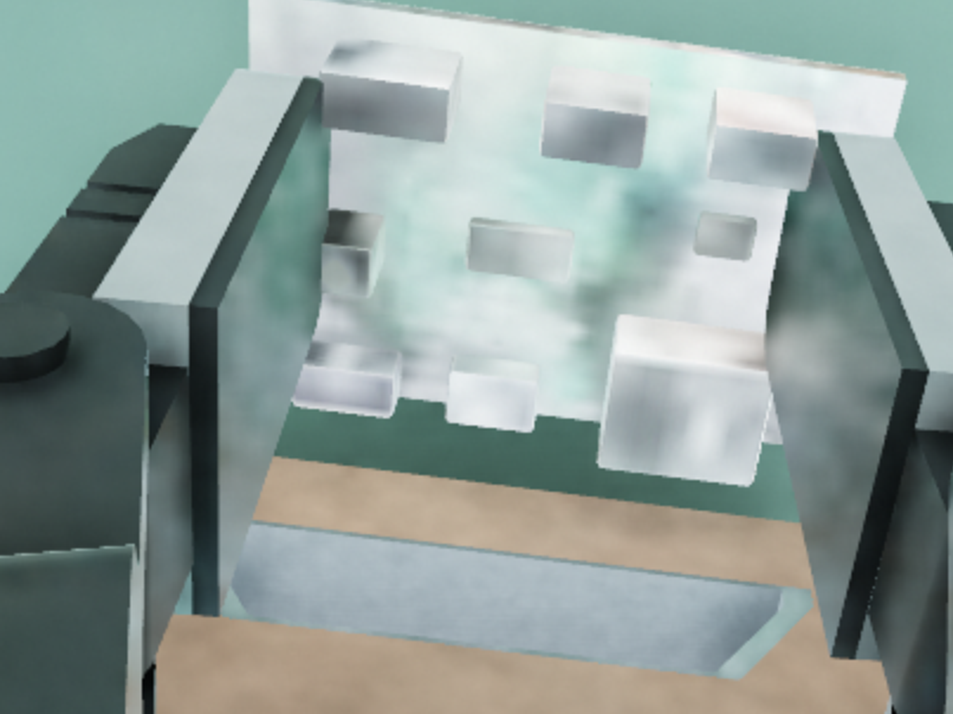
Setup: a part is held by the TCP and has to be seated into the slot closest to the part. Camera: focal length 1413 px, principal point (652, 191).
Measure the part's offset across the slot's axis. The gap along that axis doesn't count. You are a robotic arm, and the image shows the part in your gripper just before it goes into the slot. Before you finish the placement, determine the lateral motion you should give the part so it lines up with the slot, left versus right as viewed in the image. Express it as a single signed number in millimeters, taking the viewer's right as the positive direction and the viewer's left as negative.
-2.2 mm

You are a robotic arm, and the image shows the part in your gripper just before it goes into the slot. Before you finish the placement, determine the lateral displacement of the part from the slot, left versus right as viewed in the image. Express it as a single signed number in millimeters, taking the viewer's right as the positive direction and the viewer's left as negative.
+2.2 mm

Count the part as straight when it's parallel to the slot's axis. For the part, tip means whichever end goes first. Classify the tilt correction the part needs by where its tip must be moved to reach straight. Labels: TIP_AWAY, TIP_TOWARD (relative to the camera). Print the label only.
TIP_TOWARD

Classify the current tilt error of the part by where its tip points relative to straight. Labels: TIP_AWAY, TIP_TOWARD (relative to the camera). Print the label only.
TIP_AWAY

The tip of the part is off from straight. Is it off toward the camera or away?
away

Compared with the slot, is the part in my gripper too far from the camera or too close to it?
It's too far from the camera.

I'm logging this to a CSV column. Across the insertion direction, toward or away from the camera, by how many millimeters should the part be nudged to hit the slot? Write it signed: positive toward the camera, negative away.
3.6
